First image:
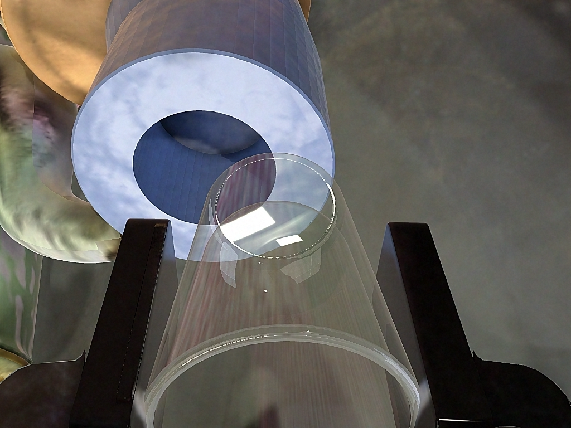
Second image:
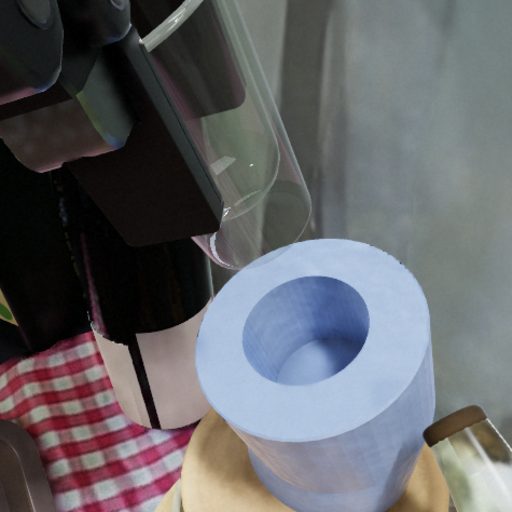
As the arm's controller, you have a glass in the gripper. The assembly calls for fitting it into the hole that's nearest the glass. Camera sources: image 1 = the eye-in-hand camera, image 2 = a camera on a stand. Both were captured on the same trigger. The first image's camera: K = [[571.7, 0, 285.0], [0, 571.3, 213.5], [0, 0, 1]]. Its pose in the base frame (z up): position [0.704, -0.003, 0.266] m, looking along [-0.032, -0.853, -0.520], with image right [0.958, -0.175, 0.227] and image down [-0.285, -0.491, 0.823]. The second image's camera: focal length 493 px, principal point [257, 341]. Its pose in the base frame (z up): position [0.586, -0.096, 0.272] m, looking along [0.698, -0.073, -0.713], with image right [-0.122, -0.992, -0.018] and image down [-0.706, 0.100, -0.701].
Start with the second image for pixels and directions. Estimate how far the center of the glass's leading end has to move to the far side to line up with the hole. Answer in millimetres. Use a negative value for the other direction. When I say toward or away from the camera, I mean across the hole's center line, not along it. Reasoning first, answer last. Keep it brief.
The second image: leading end at [260, 227], hole at [303, 327]
The first image: leading end at [274, 211], hole at [205, 172]
Let g be the gap along the axis, d the offset away from the second image's camera, and s the offset to the right in the second image
s ≈ 0.2 mm
In the second image it looks 28.6 mm out along the axis: 0.6 g + 0.8 d = 28.6
In the first image it looks 6.1 mm out along the axis: 0.6 g - 0.42 d + 0.68 s = 6.1
Solving: g = 22.9 mm, d = 18.6 mm
So: -18.6

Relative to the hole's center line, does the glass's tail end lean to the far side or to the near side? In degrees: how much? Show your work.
Leading end at [260, 227]
30 mm back along its center line: [199, 133]
If it were straight, that would be at [216, 129]
The difference has a component of 4.4 px to the far side
At about 2.46 px/mm, that's 4.4 / 2.46 = 1.8 mm
Its tail end leans asin(1.8 / 30) = 3° that way, so its leading end points to the near side
So: 3 degrees to the far side

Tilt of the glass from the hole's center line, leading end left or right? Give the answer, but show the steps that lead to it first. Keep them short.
Leading end at [260, 227]
30 mm back along its center line: [199, 133]
If it were straight, that would be at [216, 129]
The difference has a component of 17.5 px left
At about 4.62 px/mm, that's 17.5 / 4.62 = 3.8 mm
Its tail end leans asin(3.8 / 30) = 7° that way, so its leading end points right
So: right
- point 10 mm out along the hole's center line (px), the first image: [201, 197]
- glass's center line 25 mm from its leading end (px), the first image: [277, 285]
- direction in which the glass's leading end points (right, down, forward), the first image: [-0.04, -0.54, 0.84]
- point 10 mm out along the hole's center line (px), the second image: [294, 306]
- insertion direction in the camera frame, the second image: [0.32, 0.53, 0.79]
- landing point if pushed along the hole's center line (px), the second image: [283, 281]
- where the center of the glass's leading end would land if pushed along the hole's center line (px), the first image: [274, 151]

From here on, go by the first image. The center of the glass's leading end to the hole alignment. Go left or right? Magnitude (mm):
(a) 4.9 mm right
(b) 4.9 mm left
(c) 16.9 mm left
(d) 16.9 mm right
c

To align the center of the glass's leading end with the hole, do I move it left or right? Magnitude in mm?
16.9 mm left
